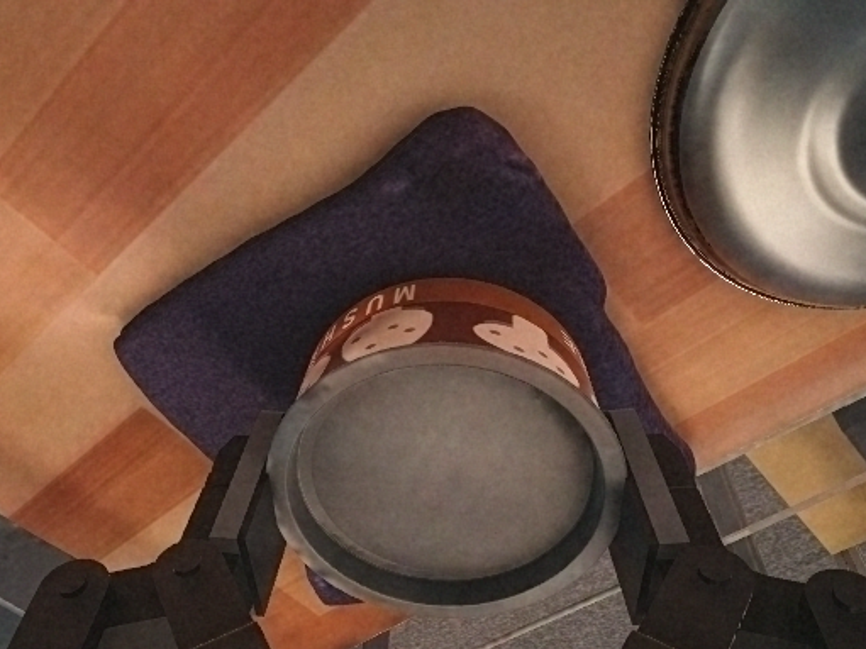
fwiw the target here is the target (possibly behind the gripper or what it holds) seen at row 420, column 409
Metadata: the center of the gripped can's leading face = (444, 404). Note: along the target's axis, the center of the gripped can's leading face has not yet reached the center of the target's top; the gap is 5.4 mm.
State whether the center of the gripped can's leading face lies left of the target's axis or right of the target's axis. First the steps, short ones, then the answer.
Leading end at (444, 404), target at (409, 420)
Gap along the axis ≈ 5.4 mm
Pushed straight on, it lands at (444, 389)
Its miss has a component of 33.7 px right
Scale that way ≈ 4.43 px/mm
Offset = 33.7 / 4.43 = 7.6 mm
=> right

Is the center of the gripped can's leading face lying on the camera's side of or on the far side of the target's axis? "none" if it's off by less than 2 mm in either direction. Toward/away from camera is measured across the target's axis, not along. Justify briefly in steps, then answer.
Leading end at (444, 404), target at (409, 420)
Gap along the axis ≈ 5.4 mm
Pushed straight on, it lands at (444, 389)
Its miss has a component of 32.5 px towards the camera
Scale that way ≈ 3.45 px/mm
Offset = 32.5 / 3.45 = 9.4 mm
=> camera's side

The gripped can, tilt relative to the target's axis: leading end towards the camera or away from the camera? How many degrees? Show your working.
Leading end at (444, 404)
30 mm back along its center line: (441, 495)
If it were straight, that would be at (443, 503)
The difference has a component of 7.2 px towards the camera
At about 3.76 px/mm, that's 7.2 / 3.76 = 1.9 mm
Its tail end leans asin(1.9 / 30) = 4° that way, so its leading end points away from the camera
=> away, 4 degrees
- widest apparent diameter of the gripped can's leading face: 284 px
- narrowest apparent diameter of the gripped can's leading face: 232 px
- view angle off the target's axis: 40 degrees
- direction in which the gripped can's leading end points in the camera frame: [0.10, -0.57, 0.81]
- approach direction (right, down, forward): [0.09, -0.63, 0.77]
